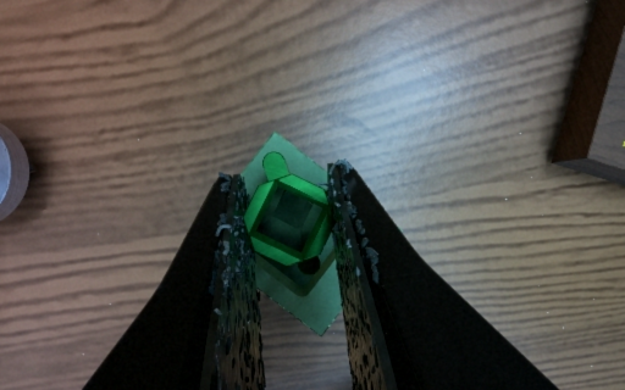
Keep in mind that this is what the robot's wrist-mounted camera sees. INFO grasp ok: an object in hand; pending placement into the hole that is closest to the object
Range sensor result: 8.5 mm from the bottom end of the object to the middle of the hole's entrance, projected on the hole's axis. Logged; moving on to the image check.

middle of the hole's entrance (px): (296, 243)
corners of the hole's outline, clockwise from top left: (289, 185), (353, 235), (303, 300), (238, 250)
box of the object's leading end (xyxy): [240, 156, 345, 260]
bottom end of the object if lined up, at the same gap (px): (296, 246)
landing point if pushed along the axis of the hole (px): (293, 208)
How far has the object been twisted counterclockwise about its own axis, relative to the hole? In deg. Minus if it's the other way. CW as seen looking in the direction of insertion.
12
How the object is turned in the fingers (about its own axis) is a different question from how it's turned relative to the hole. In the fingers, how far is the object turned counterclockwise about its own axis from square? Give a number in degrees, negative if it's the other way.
-32
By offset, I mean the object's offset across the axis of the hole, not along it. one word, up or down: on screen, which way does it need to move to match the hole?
down
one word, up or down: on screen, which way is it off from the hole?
up
